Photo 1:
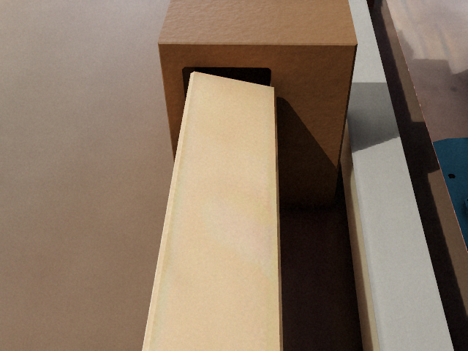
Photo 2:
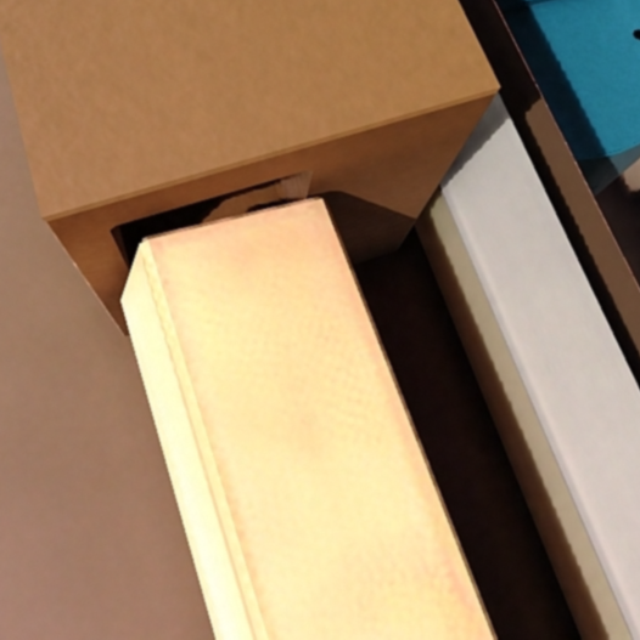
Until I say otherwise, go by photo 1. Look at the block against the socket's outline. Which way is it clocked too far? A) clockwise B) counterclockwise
A
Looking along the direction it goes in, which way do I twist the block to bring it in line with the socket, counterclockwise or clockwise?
Twist it 13° counterclockwise.
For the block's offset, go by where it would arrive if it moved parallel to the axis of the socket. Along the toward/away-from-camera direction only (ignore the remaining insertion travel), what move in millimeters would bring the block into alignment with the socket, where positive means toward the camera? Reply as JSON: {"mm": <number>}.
{"mm": 2}
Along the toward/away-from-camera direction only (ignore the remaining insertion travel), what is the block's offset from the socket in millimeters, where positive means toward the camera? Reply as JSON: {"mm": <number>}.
{"mm": -2}
